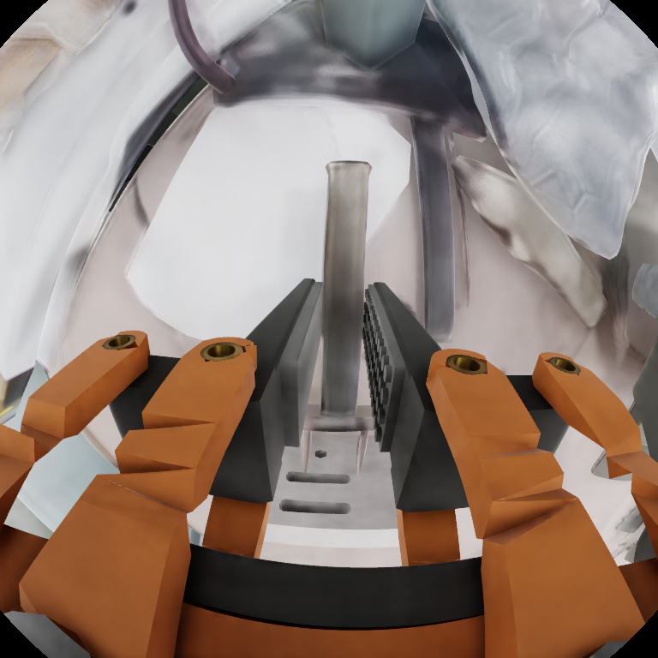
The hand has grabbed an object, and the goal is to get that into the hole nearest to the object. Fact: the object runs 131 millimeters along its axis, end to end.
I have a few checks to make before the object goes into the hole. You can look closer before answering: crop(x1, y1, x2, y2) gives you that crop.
crop(210, 260, 510, 560)
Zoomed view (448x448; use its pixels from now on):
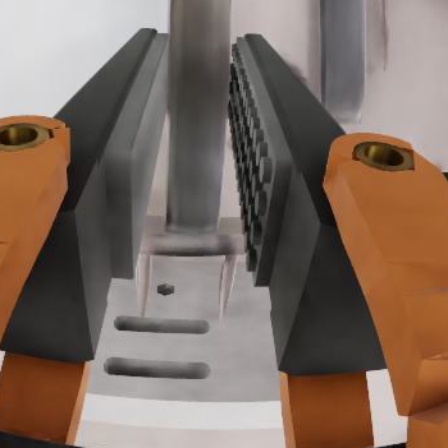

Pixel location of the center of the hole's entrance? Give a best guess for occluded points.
(161, 325)

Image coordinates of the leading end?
(181, 318)

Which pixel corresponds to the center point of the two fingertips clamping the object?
(198, 76)

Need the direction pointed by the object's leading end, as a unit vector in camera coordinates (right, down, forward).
[-0.04, 0.98, 0.20]

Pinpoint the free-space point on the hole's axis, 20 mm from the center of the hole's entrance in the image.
(161, 277)

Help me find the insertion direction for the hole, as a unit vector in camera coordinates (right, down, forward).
[-0.02, 0.96, 0.27]

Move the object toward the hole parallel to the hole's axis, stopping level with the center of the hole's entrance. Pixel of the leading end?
(181, 327)

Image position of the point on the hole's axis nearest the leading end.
(161, 316)

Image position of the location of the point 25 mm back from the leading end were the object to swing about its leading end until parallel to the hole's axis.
(183, 254)

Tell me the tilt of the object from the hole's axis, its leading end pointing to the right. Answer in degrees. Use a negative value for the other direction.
-0.9

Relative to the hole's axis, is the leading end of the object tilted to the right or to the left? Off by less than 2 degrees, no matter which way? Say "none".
none

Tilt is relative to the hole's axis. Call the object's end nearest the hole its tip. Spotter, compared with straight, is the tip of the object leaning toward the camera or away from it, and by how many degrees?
Toward the camera, 3.9°

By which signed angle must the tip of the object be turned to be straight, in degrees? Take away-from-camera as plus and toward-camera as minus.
+3.9°

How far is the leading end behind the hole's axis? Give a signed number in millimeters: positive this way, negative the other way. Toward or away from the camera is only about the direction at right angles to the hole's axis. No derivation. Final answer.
-0.6

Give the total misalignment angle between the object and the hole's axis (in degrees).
4.1
